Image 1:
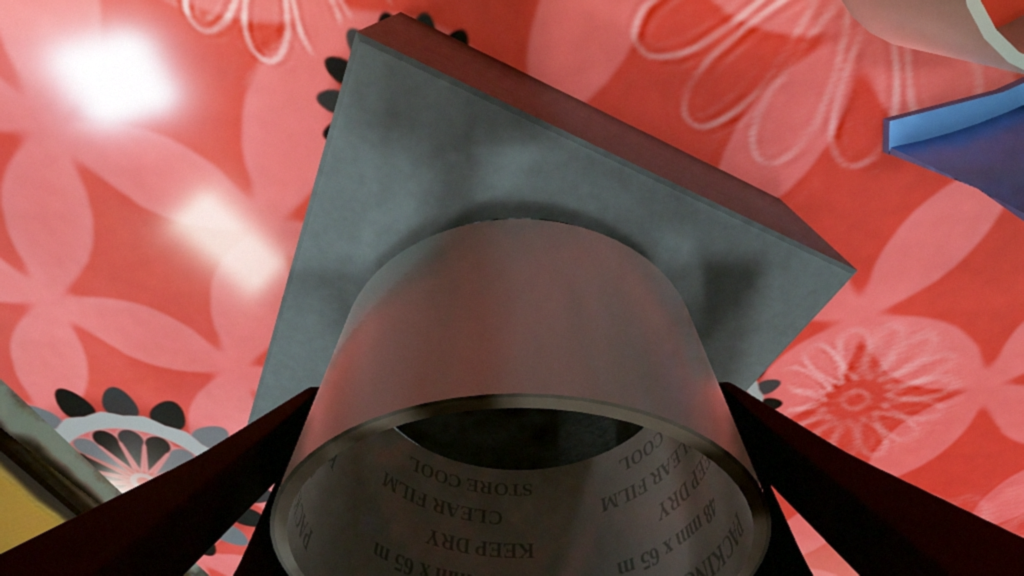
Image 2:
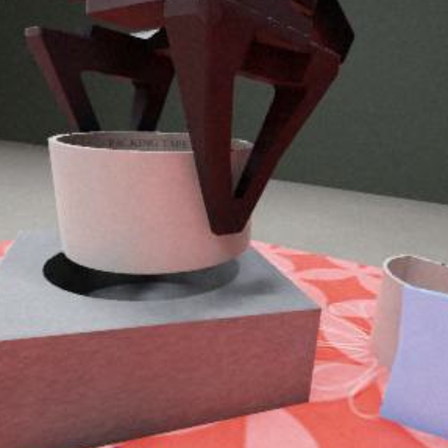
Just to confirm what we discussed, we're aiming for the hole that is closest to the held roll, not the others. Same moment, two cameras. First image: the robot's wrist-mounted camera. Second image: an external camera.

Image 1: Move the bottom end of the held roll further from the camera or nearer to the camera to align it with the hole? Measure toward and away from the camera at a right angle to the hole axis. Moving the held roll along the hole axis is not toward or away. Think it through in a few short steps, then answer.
Image 1: leading end at (518, 371), hole at (518, 365)
Image 2: leading end at (163, 238), hole at (149, 262)
Let g be the gap along the axis, d the offset away from image 1's camera, and s the offset to the right in image 1
s ≈ -0.1 mm
In image 1 it looks 1.6 mm out along the axis: 0.64 g + 0.77 d = 1.6
In image 2 it looks 11.5 mm out along the axis: 0.94 g - 0.17 d - 0.29 s = 11.5
Solving: g = 10.9 mm, d = -7.0 mm
Answer: further

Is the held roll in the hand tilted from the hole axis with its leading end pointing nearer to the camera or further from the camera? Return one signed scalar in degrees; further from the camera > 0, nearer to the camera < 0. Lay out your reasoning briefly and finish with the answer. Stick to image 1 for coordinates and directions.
If it were straight, the held roll would be seen about 40° from end-on
It's seen about 45° from end-on
Its rear end leans 45 - 40 = 5° further from the camera, so its leading end points nearer to the camera
Answer: -5

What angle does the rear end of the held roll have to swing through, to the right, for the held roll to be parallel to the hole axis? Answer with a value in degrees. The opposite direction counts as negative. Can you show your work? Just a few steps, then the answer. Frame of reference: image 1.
Leading end at (518, 371)
30 mm back along its center line: (519, 482)
If it were straight, that would be at (518, 475)
The difference has a component of 0.9 px to the right
At about 5.2 px/mm, that's 0.9 / 5.2 = 0.2 mm
Its rear end leans asin(0.2 / 30) = 0° that way
Answer: 0
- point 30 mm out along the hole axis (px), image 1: (518, 455)
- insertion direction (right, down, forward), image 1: [0.01, -0.52, 0.85]
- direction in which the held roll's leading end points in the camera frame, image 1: [0.01, -0.59, 0.81]
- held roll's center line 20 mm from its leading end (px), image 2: (161, 196)
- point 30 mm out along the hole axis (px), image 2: (150, 199)
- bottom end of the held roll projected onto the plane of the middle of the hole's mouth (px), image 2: (162, 260)
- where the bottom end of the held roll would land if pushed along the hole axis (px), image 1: (518, 343)

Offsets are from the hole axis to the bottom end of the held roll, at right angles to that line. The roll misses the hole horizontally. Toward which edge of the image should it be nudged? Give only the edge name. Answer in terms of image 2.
left

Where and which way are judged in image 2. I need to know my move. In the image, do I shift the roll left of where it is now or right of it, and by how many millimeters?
Left of it, 5.9 mm
